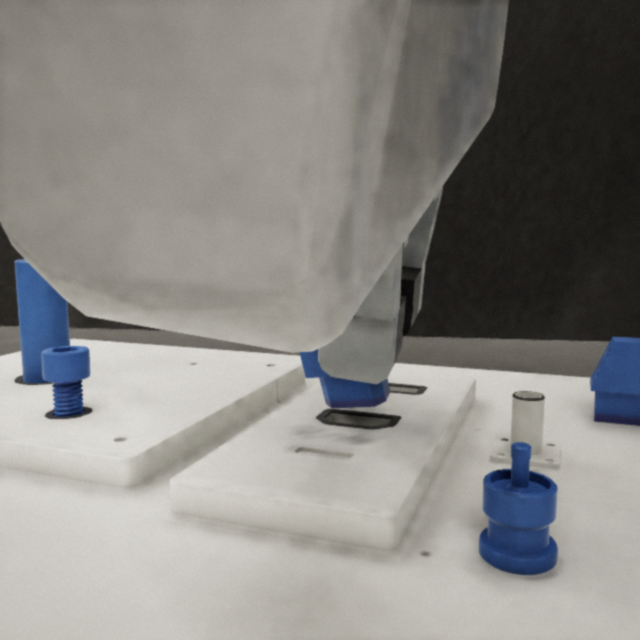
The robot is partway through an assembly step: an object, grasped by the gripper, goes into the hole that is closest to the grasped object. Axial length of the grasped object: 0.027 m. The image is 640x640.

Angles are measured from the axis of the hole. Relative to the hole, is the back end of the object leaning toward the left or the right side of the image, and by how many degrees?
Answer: Toward the left side, 12 degrees

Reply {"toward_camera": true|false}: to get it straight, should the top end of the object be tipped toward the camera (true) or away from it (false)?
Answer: {"toward_camera": false}
